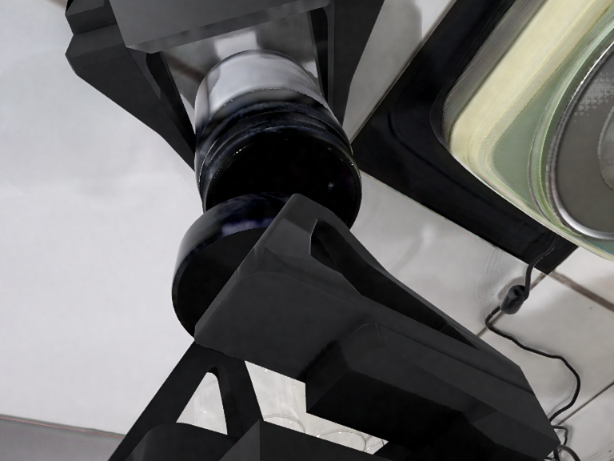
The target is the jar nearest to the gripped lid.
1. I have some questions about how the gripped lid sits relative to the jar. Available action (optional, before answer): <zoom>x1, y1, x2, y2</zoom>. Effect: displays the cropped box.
<zoom>90, 50, 430, 390</zoom>
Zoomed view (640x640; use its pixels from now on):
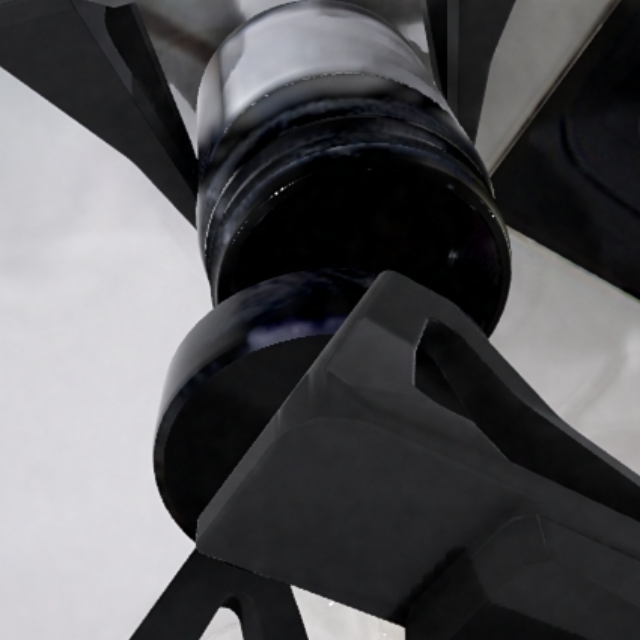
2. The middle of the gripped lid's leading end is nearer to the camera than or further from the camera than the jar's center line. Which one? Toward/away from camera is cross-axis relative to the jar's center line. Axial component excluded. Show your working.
Leading end at [336, 410], jar at [369, 295]
Gap along the axis ≈ 12.3 mm
Pushed straight on, it lands at [328, 371]
Its miss has a component of 64.2 px further from the camera
Scale that way ≈ 4.08 px/mm
Offset = 64.2 / 4.08 = 15.7 mm
Answer: Further
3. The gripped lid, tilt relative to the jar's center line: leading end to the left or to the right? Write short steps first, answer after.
Leading end at [336, 410]
10 mm back along its center line: [337, 445]
If it were straight, that would be at [343, 445]
The difference has a component of 5.4 px to the left
At about 5.47 px/mm, that's 5.4 / 5.47 = 1.0 mm
Its tail end leans asin(1.0 / 10) = 6° that way, so its leading end points to the right
Answer: Right
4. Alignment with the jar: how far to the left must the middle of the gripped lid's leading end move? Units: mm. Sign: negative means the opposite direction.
-11.5
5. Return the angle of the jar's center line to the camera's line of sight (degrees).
34
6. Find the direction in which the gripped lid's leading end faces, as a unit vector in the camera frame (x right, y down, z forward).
[-0.09, -0.58, 0.81]
